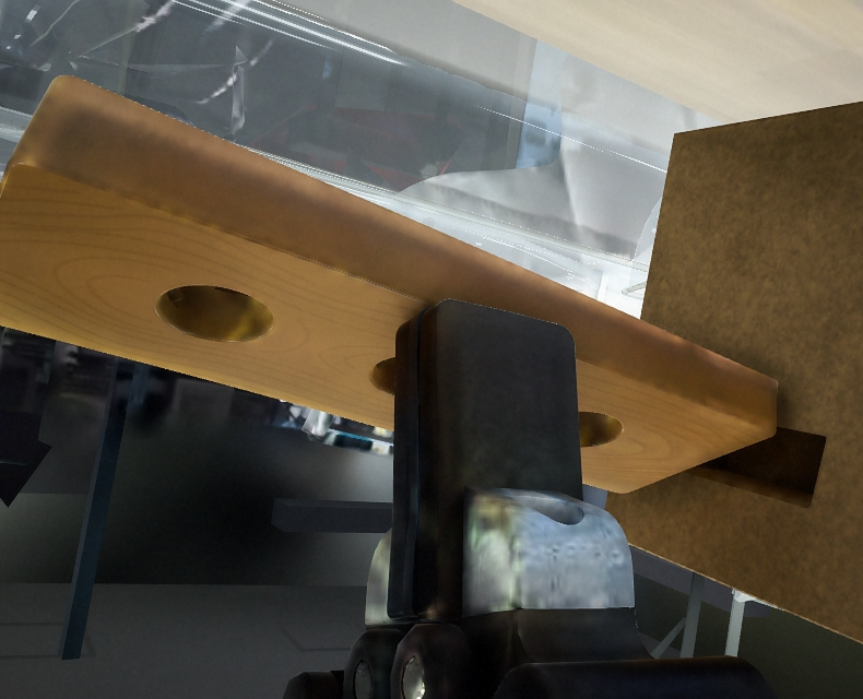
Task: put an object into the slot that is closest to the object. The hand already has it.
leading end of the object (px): [701, 443]
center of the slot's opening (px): [725, 449]
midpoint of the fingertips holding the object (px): [485, 322]
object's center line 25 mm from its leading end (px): [596, 406]
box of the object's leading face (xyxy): [630, 383, 783, 490]
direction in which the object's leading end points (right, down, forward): [0.80, 0.31, 0.52]
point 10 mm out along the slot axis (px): [686, 444]
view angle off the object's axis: 48.4 degrees
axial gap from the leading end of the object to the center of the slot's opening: 3.1 mm
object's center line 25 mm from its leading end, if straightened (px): [595, 428]
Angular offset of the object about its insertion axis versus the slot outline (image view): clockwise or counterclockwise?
counterclockwise
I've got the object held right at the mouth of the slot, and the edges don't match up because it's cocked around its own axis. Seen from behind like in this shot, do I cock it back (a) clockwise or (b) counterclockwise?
a
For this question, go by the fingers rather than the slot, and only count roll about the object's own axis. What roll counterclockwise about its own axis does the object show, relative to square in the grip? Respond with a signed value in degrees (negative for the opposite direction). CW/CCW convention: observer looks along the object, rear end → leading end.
5.5
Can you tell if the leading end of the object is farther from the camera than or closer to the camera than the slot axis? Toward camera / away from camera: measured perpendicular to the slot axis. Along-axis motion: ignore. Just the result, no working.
farther
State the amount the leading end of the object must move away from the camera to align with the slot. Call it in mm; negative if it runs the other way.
-3.3
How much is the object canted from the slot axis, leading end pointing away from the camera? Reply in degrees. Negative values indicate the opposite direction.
-2.3
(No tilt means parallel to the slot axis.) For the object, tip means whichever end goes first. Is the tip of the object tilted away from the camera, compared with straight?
No
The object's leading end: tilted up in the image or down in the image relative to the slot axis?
down
